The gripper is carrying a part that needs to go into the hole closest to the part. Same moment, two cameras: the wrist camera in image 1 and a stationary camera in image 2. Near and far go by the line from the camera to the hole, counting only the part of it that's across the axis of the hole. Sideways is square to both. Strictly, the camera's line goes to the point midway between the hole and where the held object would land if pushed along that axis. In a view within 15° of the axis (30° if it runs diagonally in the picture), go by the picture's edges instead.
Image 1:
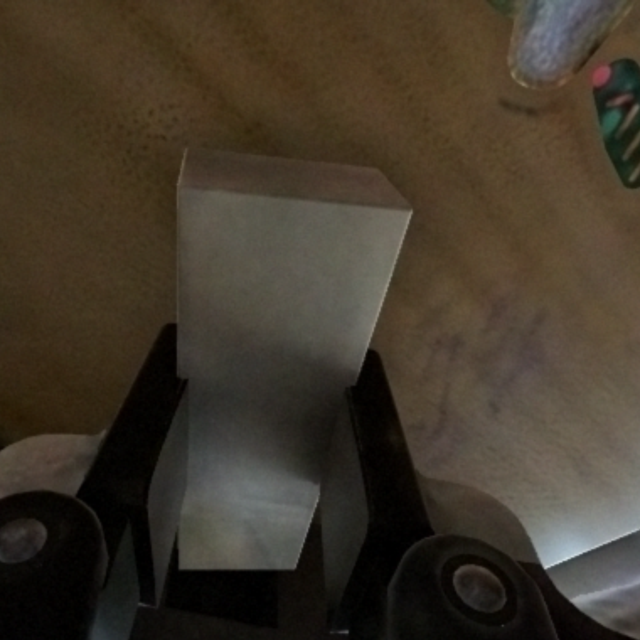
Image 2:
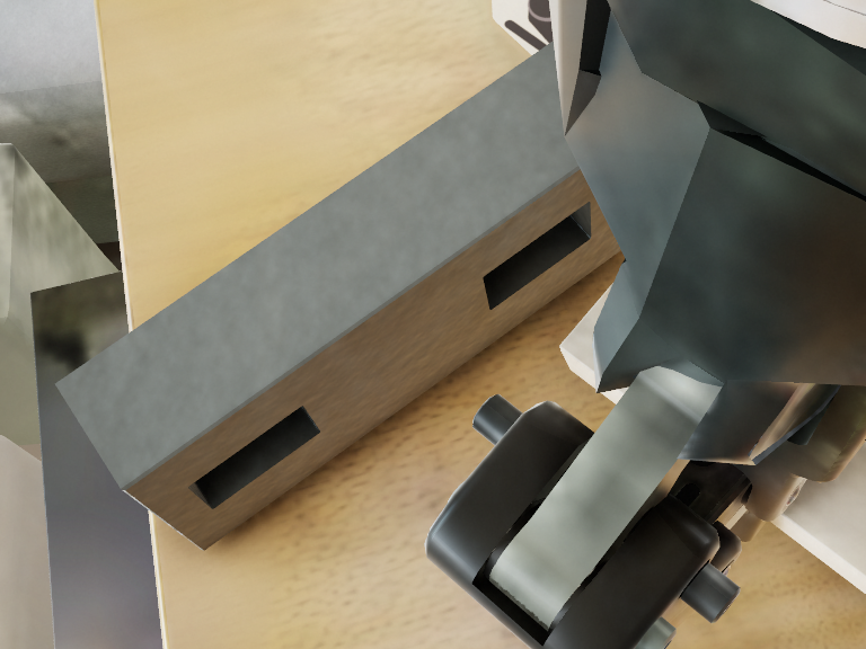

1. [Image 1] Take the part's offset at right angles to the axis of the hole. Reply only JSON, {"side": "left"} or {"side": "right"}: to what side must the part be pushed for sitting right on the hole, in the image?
{"side": "right"}

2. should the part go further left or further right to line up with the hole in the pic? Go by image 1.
further right

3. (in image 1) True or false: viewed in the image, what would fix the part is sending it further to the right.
True

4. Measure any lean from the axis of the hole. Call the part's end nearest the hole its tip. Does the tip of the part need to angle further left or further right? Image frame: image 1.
Further left

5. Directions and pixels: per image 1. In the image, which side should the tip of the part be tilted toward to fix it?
Left

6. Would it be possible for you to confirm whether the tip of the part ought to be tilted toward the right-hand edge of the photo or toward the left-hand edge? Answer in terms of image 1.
It ought to be tilted toward the left-hand edge.

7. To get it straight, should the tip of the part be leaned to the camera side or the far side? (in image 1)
Lean it 7° to the camera side.

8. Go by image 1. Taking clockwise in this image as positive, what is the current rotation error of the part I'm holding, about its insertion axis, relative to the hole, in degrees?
-7°
